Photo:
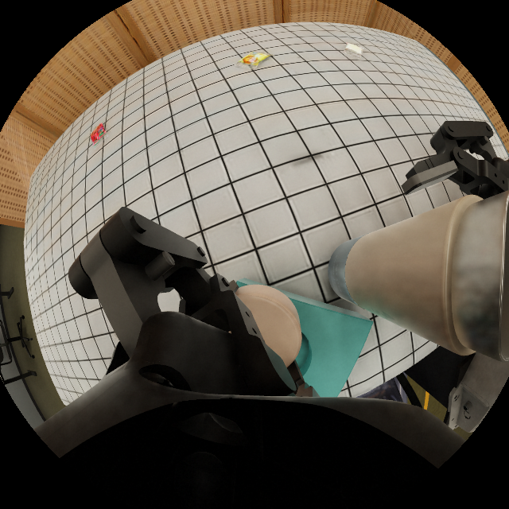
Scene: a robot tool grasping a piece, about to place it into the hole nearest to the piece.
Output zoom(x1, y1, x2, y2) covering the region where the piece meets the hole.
zoom(140, 200, 430, 490)
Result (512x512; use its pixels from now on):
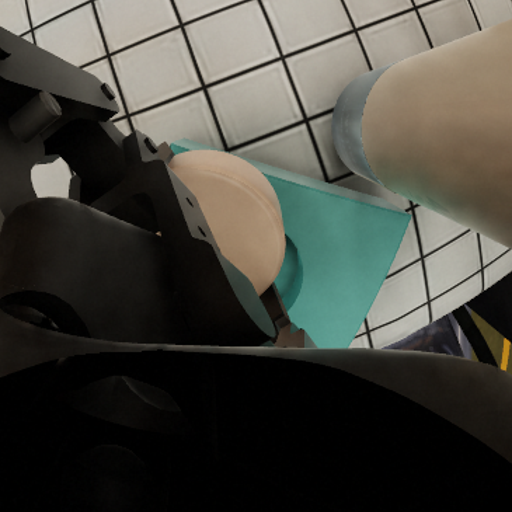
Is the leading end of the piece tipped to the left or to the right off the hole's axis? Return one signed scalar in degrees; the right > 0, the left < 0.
2
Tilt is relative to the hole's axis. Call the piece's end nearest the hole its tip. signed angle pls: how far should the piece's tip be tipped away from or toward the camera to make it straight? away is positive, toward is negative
+8°
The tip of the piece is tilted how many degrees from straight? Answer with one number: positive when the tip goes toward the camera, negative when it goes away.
+8°
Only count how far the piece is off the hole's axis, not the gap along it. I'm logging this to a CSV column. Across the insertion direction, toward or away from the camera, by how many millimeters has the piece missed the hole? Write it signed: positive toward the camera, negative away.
31.4
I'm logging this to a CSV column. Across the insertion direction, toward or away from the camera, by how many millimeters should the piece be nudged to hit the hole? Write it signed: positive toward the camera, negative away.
-31.4
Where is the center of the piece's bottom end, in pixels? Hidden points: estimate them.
(206, 220)
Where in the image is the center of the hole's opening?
(232, 279)
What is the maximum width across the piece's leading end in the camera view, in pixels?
146
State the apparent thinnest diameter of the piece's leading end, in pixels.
130
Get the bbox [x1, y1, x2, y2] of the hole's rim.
[163, 214, 302, 334]
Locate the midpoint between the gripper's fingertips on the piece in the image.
(200, 229)
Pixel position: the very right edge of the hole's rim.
(301, 285)
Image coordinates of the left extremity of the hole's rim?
(163, 268)
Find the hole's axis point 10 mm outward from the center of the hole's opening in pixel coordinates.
(232, 289)
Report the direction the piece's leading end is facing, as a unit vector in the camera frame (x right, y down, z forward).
[0.15, -0.08, 0.99]
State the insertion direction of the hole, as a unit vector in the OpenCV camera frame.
[0.11, 0.06, 0.99]
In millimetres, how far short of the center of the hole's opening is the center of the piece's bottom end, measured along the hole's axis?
8.8 mm
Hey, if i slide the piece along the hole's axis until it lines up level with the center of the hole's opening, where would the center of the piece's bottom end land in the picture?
(208, 215)
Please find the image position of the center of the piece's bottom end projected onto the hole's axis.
(232, 288)
